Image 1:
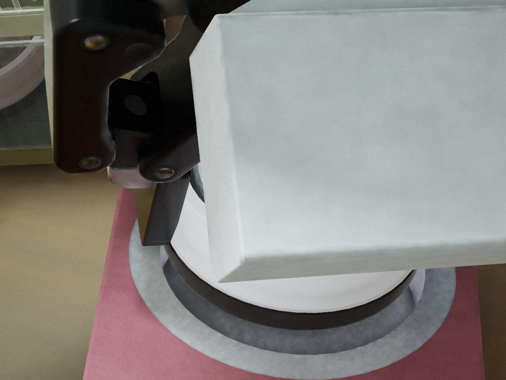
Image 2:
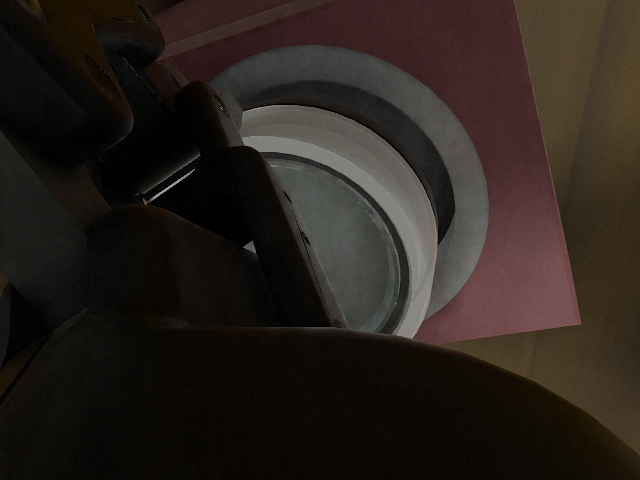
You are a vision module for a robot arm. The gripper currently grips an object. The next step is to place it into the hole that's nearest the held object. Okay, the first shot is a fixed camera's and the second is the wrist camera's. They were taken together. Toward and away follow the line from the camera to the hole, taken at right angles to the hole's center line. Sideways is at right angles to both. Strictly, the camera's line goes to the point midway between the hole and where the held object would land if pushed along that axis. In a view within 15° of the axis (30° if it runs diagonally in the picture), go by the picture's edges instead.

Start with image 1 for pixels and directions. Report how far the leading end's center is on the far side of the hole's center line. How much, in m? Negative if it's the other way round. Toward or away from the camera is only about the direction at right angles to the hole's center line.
0.0035

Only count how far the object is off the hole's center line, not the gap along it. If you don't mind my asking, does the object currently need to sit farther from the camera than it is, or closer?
closer
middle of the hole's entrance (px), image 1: (293, 256)
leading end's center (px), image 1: (290, 239)
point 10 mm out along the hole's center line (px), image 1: (297, 229)
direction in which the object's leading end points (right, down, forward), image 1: [-0.10, 0.76, 0.65]
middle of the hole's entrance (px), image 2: (320, 210)
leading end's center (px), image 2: (307, 221)
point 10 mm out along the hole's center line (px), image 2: (312, 227)
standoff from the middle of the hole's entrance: 0.0030 m
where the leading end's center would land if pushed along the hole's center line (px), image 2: (310, 216)
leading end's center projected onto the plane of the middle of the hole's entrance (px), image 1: (289, 247)

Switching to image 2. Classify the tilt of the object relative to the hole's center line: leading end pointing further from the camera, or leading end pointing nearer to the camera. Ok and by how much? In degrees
0°
